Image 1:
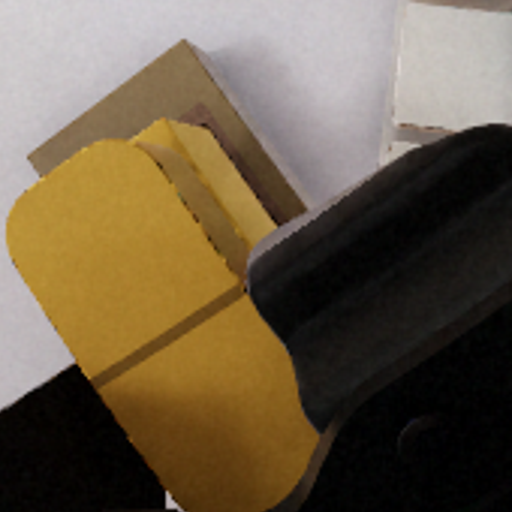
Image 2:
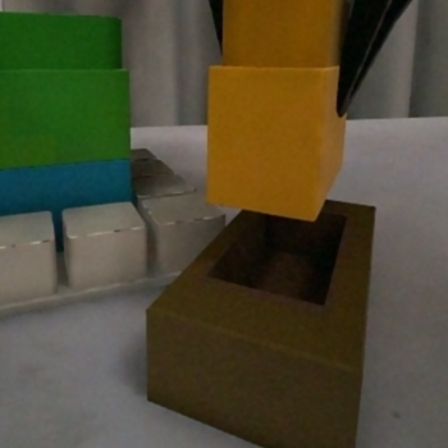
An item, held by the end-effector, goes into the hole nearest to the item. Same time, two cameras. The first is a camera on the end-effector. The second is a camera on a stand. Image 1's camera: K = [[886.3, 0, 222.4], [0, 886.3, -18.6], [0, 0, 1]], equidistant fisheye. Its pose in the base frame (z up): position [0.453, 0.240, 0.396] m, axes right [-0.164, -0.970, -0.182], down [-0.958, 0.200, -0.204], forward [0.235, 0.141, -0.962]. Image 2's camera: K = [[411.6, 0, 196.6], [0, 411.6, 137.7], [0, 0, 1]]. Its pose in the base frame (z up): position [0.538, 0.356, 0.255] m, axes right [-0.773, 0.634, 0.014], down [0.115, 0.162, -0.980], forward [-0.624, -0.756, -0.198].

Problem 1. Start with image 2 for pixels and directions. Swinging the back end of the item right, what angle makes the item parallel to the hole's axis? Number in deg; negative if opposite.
0
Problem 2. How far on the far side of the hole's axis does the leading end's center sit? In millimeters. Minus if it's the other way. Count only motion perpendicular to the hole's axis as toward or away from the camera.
+3.6
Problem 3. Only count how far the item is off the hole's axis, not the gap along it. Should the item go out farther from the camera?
No
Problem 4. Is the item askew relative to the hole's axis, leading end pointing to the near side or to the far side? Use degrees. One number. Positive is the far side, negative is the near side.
0
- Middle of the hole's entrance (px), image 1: (230, 272)
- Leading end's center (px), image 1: (233, 288)
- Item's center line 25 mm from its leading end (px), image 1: (209, 306)
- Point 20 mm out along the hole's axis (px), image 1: (213, 284)
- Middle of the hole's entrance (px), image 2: (287, 241)
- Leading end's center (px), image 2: (284, 180)
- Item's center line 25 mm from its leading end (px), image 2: (289, 104)
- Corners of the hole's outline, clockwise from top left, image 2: (266, 203), (347, 216), (324, 306), (205, 276)
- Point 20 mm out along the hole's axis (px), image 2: (291, 182)
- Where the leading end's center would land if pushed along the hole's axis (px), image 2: (281, 236)
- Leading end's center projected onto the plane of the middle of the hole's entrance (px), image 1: (248, 277)
